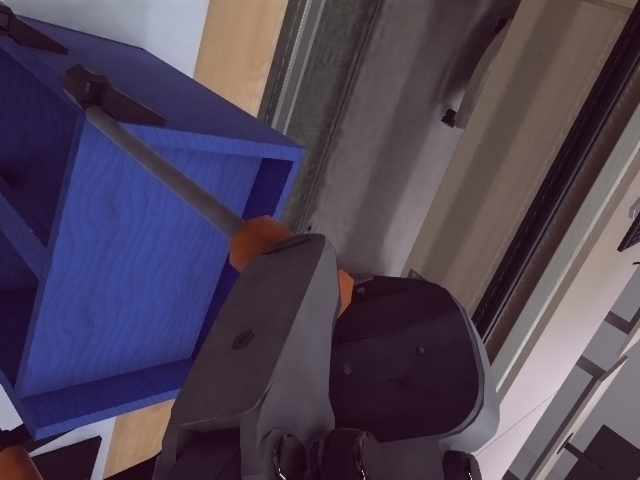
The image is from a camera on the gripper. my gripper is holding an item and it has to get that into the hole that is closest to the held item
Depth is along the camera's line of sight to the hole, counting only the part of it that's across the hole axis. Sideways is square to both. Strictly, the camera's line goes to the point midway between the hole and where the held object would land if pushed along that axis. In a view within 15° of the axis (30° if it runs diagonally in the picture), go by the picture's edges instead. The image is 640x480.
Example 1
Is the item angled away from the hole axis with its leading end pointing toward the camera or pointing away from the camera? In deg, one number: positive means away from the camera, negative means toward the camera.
+7

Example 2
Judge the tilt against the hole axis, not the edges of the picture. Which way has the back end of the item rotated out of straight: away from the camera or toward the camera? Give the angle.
Toward the camera, 7°

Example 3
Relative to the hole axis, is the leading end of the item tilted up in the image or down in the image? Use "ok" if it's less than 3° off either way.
ok
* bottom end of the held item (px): [89, 111]
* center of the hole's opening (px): [94, 93]
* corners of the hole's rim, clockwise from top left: [87, 81], [106, 85], [101, 104], [82, 101]
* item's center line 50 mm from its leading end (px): [146, 156]
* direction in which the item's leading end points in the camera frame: [-0.63, -0.44, 0.64]
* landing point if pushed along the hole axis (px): [86, 108]
